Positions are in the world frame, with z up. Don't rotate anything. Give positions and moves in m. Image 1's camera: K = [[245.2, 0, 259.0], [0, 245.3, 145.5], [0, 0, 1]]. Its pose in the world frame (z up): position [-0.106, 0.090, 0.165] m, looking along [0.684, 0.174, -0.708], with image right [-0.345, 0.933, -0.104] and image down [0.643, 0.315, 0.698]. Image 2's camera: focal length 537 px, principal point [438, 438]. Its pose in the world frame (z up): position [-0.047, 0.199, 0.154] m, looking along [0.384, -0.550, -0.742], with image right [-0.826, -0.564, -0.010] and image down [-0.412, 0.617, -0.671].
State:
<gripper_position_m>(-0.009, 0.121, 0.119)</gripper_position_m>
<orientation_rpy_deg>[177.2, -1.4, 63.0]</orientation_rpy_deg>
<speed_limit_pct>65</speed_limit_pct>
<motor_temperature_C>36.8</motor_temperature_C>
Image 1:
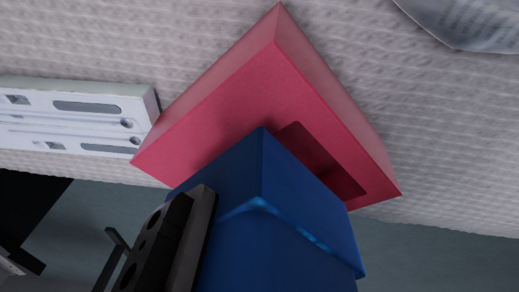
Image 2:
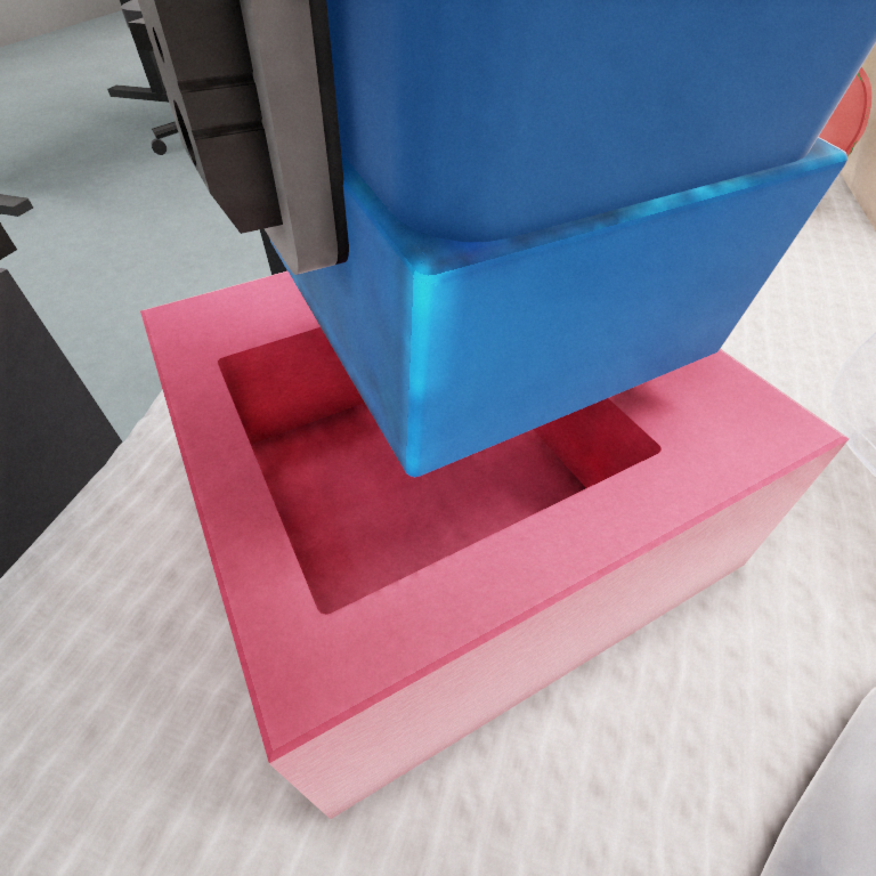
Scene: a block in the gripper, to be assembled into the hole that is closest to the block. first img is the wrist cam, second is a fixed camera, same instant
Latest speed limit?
65%

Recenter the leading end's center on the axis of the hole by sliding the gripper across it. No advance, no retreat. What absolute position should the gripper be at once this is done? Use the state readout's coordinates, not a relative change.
(-0.005, 0.138, 0.119)
